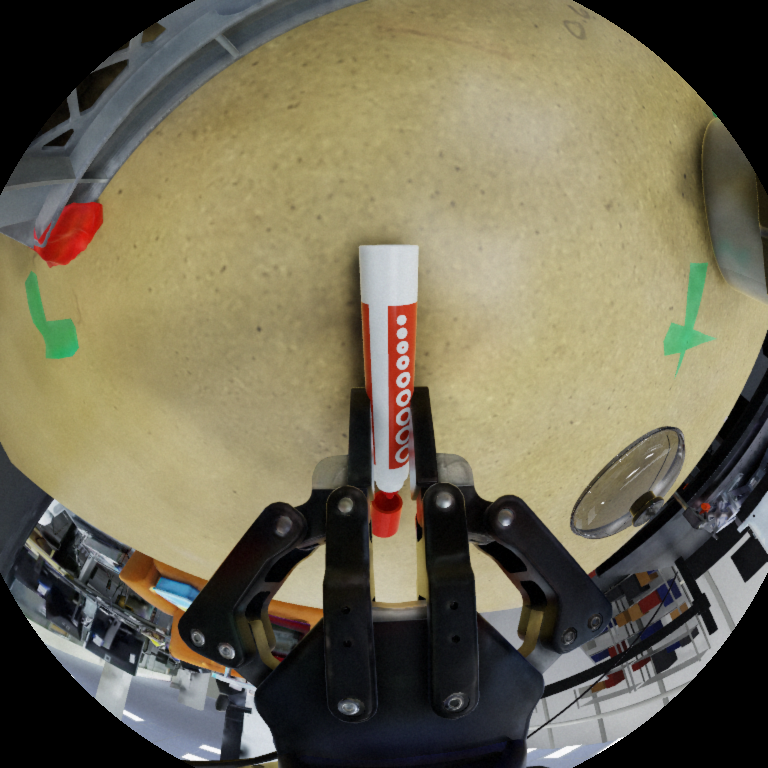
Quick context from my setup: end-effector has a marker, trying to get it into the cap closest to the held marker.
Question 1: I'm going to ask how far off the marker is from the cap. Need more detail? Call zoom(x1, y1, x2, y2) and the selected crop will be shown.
zoom(300, 430, 430, 560)
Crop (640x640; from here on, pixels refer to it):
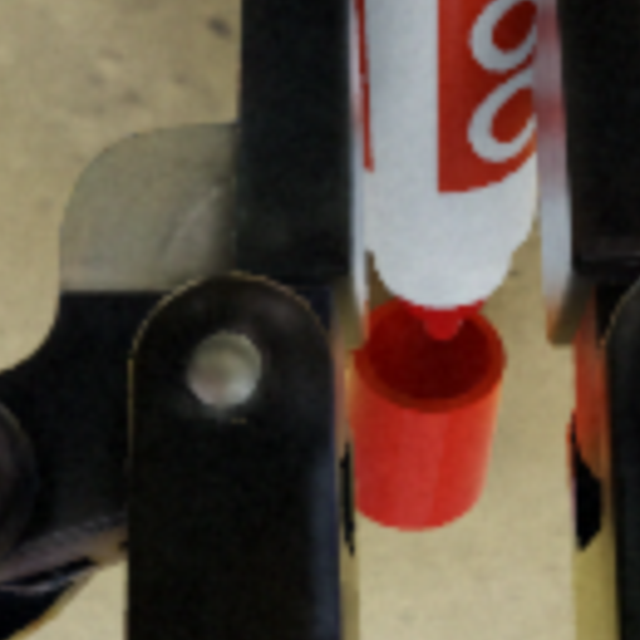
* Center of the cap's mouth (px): [429, 351]
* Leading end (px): [442, 327]
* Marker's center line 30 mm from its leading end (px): [442, 94]
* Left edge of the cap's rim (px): [366, 341]
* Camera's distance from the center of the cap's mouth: 15.7 cm
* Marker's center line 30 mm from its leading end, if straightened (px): [478, 101]
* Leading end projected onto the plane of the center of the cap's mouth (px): [429, 403]
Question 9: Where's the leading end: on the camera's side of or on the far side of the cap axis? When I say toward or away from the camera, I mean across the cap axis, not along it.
Camera's side
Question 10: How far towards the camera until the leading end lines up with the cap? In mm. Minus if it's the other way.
-7
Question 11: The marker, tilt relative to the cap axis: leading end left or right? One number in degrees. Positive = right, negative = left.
+6
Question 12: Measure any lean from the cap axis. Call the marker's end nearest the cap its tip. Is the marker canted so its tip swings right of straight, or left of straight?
Right
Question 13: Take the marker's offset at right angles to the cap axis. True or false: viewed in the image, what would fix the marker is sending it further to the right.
False
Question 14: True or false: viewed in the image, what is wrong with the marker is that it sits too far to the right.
True
